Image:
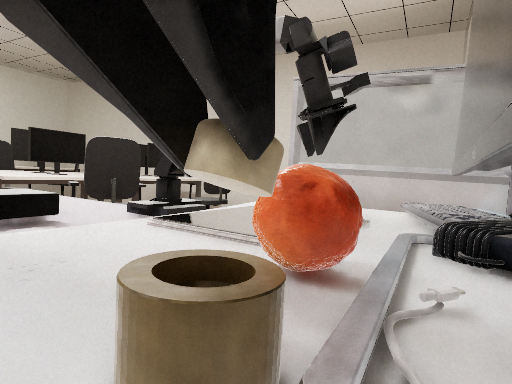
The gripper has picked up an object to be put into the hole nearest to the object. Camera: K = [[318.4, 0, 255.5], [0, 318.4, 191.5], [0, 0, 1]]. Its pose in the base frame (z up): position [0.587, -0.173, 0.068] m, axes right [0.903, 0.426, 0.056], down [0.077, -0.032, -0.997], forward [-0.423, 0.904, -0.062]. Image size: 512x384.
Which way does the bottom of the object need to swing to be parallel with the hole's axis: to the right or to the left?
Right
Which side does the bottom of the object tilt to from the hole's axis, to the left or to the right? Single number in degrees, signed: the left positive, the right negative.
13
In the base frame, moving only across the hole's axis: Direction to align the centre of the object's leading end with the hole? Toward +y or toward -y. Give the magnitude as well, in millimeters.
-y, 0.6 mm
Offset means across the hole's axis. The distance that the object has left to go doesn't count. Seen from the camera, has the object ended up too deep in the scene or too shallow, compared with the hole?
Too shallow
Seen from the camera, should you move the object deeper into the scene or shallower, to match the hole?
Deeper
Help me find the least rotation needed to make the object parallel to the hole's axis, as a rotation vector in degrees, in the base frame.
[15, -7, 0]
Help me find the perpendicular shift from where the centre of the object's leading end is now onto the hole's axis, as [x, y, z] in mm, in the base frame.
[-7.1, -0.6, 0.0]
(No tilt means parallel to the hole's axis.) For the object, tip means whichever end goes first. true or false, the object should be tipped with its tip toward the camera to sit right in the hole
false
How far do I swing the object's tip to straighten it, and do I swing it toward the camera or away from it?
9°, away from the camera
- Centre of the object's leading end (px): (228, 184)
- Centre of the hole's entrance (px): (204, 268)
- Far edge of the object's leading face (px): (225, 188)
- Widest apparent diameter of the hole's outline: 104 px
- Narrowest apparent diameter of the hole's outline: 32 px
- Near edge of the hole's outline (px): (202, 287)
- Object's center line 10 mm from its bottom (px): (236, 155)
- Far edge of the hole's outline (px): (206, 255)
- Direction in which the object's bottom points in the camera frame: [-0.27, 0.96, -0.12]
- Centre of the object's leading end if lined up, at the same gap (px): (209, 182)
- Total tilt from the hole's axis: 16 degrees
